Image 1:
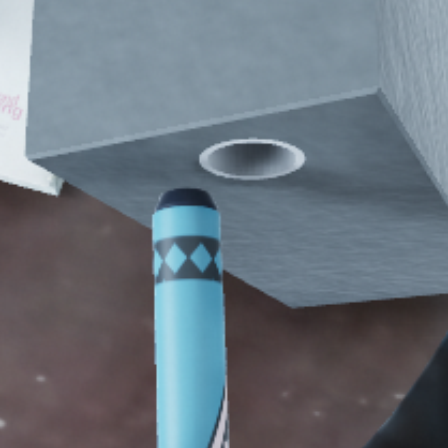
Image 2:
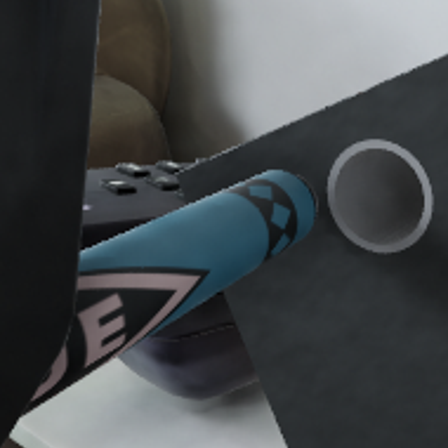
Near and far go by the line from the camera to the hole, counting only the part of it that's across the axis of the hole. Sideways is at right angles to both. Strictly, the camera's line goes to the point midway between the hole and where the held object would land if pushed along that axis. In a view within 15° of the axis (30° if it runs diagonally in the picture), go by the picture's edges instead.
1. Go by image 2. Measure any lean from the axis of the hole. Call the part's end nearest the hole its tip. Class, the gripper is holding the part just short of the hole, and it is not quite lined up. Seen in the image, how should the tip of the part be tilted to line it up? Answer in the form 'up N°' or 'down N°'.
down 3°
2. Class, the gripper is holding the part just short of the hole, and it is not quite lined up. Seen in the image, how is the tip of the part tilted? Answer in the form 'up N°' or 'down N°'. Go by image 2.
up 3°
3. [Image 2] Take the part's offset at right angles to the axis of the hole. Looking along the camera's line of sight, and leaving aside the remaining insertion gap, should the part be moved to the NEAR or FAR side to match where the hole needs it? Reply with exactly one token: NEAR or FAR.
NEAR
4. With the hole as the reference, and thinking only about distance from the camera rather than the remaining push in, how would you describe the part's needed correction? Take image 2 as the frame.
Closer to the camera
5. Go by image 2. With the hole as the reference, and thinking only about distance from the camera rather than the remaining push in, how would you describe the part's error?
Further from the camera than the target
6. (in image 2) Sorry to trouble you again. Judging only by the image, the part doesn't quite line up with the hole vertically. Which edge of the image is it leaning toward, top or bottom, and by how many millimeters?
Top, 3.6 mm
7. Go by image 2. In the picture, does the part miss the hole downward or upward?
It misses upward in the picture.
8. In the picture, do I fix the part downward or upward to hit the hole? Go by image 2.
Fix it downward in the picture.
